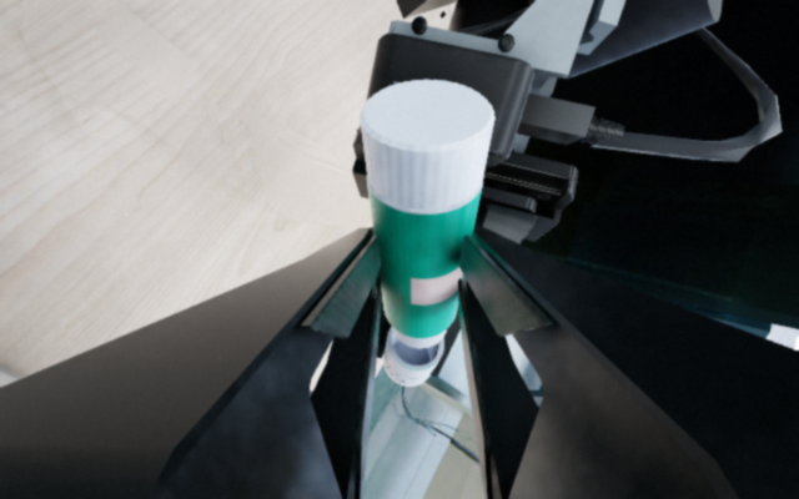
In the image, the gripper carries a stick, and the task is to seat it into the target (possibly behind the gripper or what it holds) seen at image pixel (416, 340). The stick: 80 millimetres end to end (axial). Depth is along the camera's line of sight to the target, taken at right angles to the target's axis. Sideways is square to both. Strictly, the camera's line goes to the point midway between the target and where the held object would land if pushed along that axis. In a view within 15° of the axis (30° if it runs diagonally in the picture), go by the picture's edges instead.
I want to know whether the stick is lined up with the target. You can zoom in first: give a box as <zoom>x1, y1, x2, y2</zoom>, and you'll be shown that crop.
<zoom>260, 160, 560, 460</zoom>
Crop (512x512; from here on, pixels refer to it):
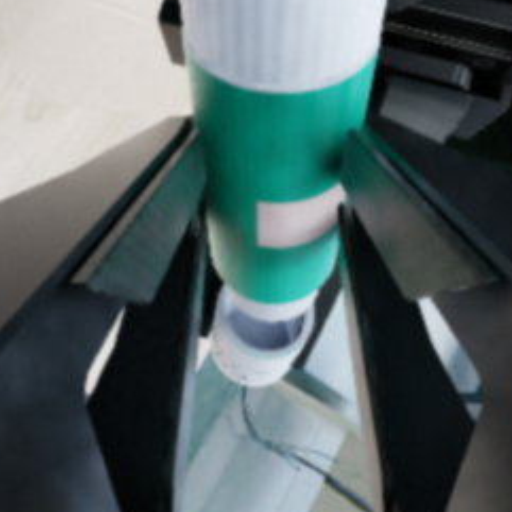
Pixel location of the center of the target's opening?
(266, 308)
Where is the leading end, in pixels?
(272, 276)
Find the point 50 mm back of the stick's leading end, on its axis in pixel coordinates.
(277, 112)
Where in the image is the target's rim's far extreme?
(280, 271)
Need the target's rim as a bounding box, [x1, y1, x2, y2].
[223, 268, 308, 351]
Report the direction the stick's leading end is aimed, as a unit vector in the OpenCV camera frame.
[0.03, 0.63, 0.78]
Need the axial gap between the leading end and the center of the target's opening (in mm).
27.3 mm
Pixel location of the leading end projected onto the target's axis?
(283, 263)
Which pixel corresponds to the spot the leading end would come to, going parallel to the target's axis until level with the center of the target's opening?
(256, 319)
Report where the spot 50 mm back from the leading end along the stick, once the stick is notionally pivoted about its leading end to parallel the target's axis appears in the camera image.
(323, 134)
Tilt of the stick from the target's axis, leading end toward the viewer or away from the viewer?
Toward
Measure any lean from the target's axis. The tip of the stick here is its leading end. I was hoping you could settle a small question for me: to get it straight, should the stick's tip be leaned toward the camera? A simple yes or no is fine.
No
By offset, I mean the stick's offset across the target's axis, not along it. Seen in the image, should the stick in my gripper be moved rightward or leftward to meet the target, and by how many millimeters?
Rightward, 1.3 mm
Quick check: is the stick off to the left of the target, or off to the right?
It's off to the left.
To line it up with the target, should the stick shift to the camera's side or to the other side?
the other side
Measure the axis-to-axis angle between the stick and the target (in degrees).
8 deg
